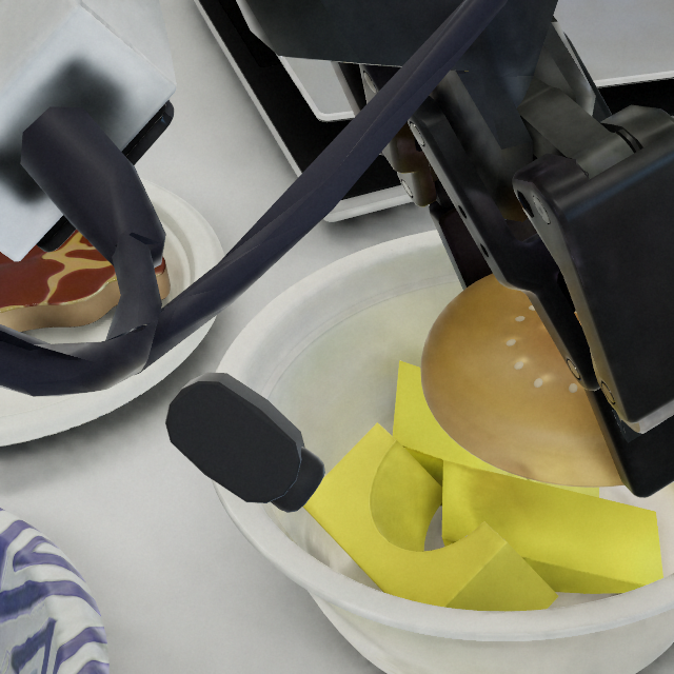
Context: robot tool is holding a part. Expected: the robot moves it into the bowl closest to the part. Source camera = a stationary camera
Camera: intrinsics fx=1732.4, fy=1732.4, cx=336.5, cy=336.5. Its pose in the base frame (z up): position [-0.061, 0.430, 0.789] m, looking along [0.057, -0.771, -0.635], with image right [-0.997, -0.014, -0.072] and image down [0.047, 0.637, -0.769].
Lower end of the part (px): (577, 383)
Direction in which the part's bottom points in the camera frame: [-0.01, 0.79, 0.62]
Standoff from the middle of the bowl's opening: 22.9 mm
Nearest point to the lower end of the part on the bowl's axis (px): (501, 333)
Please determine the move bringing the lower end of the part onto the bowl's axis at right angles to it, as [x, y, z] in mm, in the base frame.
[17.0, -20.0, 0.0]
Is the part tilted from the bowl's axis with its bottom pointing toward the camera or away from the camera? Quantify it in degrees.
Toward, 2 degrees
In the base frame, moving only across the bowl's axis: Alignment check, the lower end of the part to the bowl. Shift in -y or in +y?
-y
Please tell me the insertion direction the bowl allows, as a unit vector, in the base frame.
[0.00, 0.00, -1.00]
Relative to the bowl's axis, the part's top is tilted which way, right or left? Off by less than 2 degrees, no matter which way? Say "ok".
Right
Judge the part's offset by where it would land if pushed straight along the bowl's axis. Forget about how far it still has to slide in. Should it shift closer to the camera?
No
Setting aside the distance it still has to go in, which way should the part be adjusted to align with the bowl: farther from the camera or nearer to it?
Farther
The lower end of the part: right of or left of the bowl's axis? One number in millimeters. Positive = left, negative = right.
-18.5
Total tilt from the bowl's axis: 5 degrees
